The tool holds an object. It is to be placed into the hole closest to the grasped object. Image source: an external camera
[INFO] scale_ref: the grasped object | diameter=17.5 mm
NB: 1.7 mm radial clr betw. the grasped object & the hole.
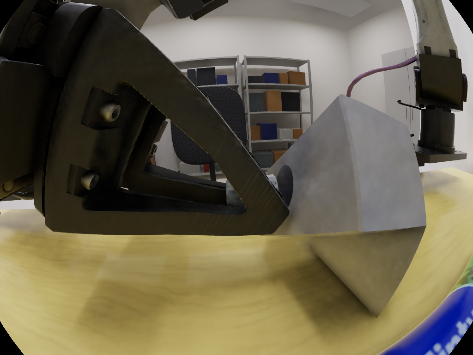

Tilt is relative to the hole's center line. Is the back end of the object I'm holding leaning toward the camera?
No.
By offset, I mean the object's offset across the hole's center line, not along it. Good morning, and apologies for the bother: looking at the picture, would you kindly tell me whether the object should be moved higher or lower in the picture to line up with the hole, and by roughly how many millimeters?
Higher, by 3.2 mm
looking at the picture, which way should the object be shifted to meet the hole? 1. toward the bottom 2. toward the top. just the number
2
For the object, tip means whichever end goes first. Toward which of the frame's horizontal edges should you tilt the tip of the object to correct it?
Toward the bottom edge
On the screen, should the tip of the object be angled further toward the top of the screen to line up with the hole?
No
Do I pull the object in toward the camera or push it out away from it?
Push it out away from the camera, 2.4 mm.
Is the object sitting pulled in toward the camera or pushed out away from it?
Pulled in toward the camera, 2.4 mm.
